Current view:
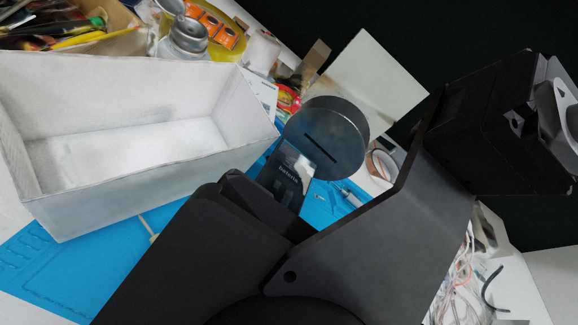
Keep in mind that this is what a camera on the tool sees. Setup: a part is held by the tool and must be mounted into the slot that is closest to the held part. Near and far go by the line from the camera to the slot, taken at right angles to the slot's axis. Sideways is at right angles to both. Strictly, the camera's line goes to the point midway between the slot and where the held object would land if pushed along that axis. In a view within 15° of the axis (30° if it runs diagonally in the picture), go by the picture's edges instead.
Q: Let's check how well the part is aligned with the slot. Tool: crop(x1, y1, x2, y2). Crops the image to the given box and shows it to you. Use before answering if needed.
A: crop(240, 100, 370, 230)
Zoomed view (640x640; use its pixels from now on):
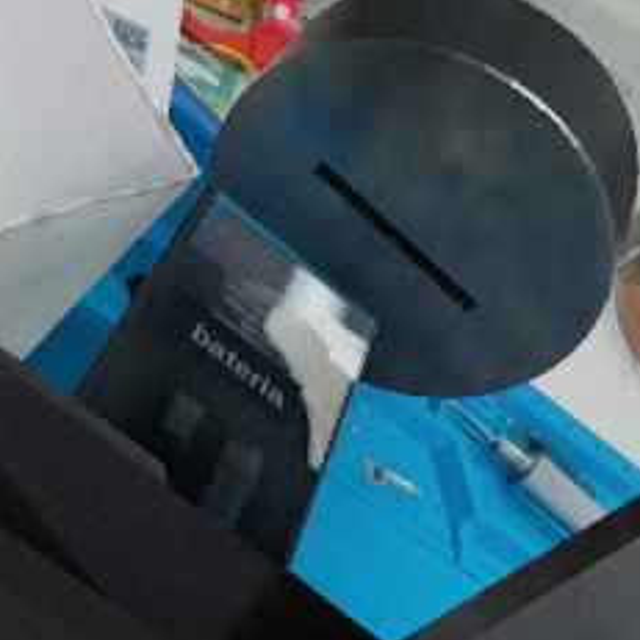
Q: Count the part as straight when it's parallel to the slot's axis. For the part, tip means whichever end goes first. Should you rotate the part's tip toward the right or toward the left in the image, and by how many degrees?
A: Toward the right, 5°
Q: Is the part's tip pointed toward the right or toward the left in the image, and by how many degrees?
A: Toward the left, 5°
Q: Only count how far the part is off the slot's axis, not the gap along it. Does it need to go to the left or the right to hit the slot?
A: right
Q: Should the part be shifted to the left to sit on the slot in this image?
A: No
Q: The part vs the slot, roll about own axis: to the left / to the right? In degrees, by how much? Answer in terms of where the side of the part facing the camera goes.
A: Right, 1 deg
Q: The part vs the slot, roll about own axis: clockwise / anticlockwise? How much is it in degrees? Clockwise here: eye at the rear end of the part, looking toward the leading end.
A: Clockwise, 1 deg
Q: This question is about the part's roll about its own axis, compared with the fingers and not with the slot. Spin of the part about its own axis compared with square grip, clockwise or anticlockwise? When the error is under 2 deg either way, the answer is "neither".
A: neither
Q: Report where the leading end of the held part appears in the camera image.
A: (293, 255)
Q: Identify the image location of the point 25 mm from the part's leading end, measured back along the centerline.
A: (257, 328)
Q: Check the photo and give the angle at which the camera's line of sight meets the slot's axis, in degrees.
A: 37 deg
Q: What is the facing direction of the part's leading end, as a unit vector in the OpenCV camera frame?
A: [0.32, -0.61, 0.73]
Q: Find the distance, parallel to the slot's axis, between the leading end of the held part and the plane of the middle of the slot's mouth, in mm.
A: 22.6 mm
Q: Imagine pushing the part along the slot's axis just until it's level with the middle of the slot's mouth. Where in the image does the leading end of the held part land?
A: (330, 201)
